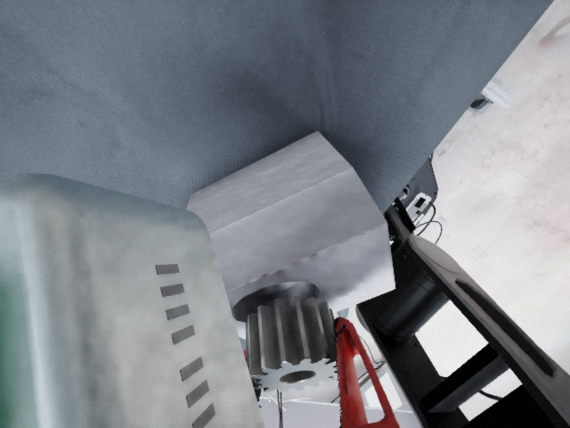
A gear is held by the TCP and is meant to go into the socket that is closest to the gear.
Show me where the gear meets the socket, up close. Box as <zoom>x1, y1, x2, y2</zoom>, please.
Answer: <zoom>170, 228, 370, 428</zoom>
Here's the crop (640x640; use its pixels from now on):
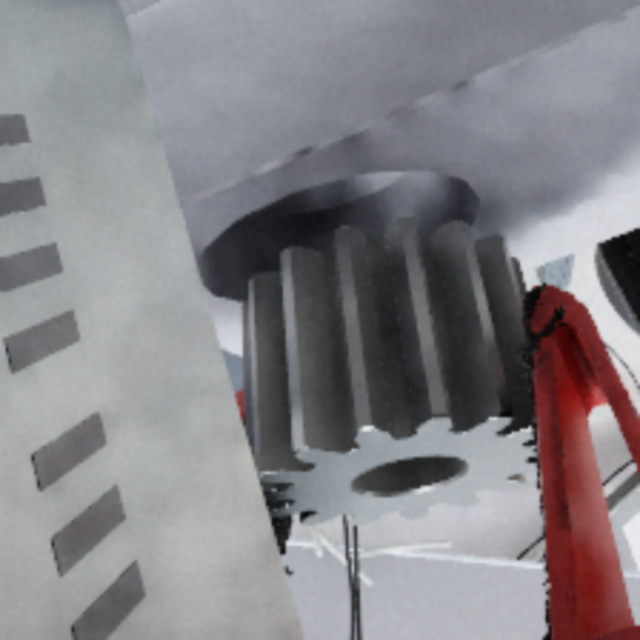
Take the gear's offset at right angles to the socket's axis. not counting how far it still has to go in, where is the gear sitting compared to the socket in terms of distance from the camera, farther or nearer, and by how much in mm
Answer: farther, 7 mm
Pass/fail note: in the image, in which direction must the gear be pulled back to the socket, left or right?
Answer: Left
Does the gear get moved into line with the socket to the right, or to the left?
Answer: left
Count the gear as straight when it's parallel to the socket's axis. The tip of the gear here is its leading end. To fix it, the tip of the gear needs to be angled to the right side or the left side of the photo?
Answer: It needs to be angled to the left side.
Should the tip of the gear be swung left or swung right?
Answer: It should be swung left.
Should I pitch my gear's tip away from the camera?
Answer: No.
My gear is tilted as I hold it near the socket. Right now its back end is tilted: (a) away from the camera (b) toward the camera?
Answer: b
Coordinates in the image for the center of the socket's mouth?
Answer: [342, 243]
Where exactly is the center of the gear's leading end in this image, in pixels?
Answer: [382, 289]
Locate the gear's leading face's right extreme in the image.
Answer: [519, 264]
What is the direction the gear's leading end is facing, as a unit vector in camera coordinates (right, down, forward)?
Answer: [-0.13, -0.69, 0.71]
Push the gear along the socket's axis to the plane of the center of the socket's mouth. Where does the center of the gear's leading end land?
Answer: [372, 251]
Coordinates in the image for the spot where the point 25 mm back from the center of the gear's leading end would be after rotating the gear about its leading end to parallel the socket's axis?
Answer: [430, 473]
